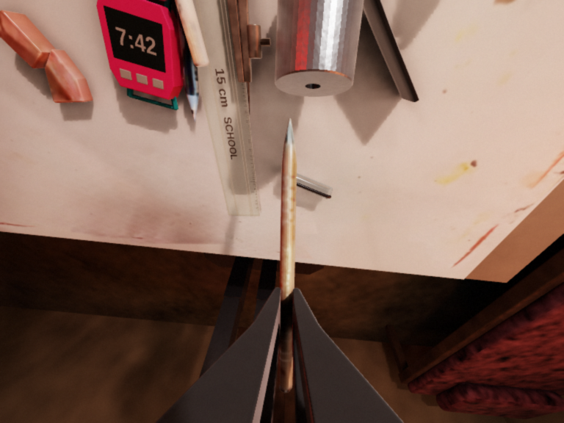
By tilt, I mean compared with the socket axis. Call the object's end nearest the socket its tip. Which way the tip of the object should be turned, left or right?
It should be turned to the right.

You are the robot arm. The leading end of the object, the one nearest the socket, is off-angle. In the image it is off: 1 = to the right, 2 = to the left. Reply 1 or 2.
2

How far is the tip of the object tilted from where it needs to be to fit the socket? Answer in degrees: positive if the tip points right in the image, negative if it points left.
-3°

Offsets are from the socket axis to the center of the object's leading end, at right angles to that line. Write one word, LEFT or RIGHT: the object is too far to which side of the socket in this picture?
LEFT

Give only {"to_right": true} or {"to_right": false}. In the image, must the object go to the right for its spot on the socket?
{"to_right": true}

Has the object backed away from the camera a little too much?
No

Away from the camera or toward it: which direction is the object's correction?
Away from the camera.

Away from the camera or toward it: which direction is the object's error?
Toward the camera.

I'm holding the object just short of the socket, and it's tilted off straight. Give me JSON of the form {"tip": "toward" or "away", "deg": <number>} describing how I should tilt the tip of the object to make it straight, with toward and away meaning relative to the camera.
{"tip": "toward", "deg": 12}

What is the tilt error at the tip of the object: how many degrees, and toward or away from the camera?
12° away from the camera
